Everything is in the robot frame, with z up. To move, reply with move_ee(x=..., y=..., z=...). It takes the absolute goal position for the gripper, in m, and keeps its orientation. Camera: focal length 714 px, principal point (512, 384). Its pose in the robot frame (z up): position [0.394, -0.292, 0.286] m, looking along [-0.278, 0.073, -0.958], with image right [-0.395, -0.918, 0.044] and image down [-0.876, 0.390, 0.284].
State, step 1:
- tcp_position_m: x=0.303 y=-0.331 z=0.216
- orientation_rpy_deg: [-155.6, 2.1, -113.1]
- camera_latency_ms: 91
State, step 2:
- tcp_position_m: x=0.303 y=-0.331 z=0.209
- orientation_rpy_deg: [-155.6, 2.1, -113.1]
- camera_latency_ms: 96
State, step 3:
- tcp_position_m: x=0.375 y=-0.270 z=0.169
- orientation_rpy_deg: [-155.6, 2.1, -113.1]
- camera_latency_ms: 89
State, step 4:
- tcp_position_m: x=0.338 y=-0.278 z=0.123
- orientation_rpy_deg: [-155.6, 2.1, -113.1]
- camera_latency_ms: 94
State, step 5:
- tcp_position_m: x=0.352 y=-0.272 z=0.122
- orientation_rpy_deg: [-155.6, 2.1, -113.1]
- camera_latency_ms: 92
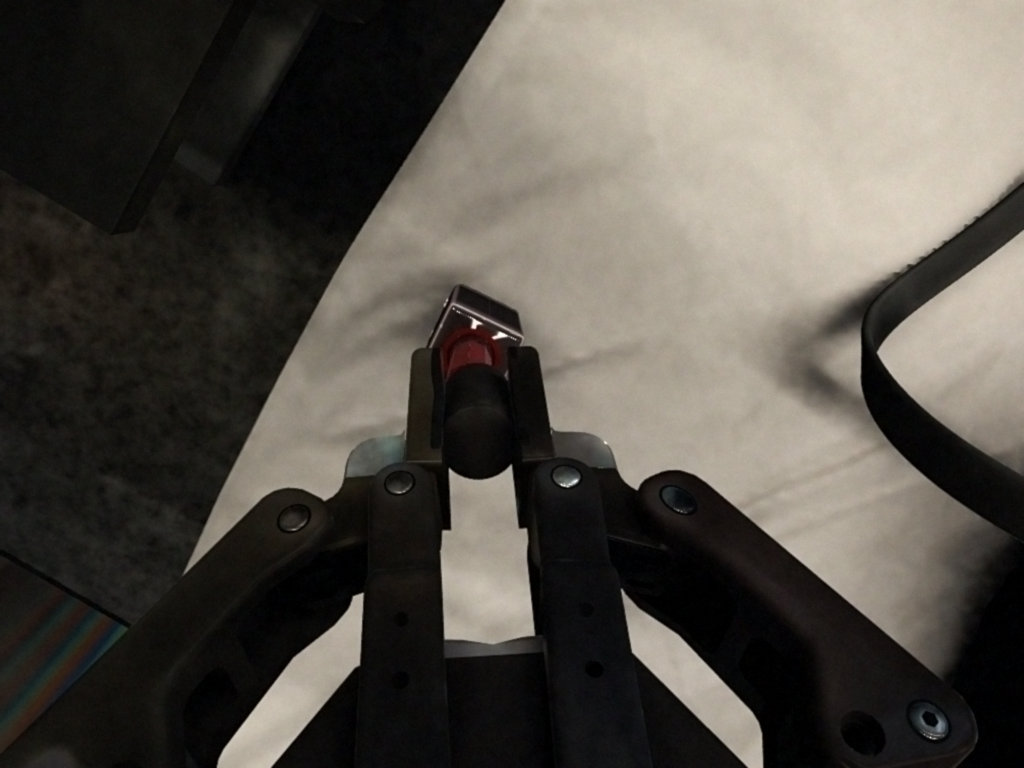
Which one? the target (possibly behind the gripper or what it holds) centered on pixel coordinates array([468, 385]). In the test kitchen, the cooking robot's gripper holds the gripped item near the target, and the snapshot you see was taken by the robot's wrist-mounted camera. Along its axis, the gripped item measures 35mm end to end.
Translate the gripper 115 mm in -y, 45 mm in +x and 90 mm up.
move_ee(x=0.397, y=-0.387, z=0.212)
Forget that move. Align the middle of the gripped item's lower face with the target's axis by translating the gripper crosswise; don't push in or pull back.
move_ee(x=0.351, y=-0.269, z=0.122)
